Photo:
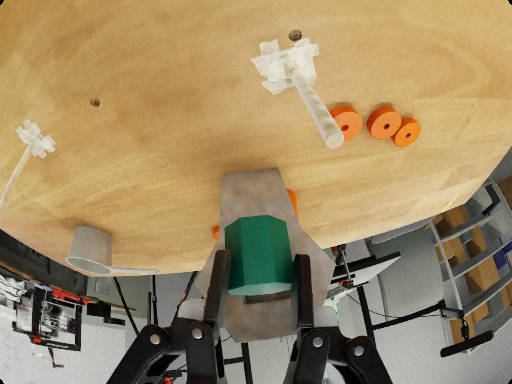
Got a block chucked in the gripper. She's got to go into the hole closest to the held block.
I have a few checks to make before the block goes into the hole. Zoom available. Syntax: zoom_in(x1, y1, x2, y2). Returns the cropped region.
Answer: zoom_in(230, 200, 360, 330)
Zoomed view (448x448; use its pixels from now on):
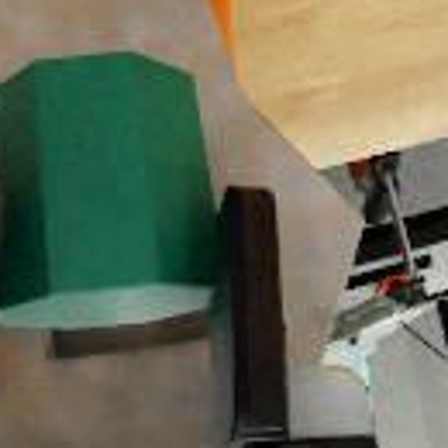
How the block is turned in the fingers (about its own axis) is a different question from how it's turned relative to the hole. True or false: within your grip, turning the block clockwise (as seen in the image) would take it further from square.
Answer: False
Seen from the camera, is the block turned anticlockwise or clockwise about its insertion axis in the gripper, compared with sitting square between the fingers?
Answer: Anticlockwise
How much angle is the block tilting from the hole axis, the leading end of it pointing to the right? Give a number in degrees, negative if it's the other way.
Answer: 0
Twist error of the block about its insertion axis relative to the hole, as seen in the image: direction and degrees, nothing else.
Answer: clockwise 2°
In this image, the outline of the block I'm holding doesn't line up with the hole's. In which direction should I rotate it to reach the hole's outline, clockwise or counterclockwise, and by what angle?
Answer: Counterclockwise, 2°.
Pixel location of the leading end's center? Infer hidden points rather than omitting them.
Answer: (102, 230)
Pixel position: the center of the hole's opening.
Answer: (124, 263)
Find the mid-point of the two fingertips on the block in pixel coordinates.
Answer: (111, 203)
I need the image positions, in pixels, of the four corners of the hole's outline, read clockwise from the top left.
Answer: (28, 191), (195, 168), (227, 335), (46, 361)
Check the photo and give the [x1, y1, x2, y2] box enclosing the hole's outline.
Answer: [28, 168, 227, 361]
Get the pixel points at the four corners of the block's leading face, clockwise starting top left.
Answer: (48, 145), (138, 135), (160, 320), (62, 330)
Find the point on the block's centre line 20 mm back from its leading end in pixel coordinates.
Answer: (97, 200)
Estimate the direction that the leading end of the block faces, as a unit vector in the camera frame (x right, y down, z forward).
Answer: [0.06, 0.57, 0.82]
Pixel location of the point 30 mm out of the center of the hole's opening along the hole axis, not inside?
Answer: (122, 229)
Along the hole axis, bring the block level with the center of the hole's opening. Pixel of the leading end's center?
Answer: (107, 263)
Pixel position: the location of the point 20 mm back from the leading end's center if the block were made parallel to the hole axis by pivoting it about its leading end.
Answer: (97, 199)
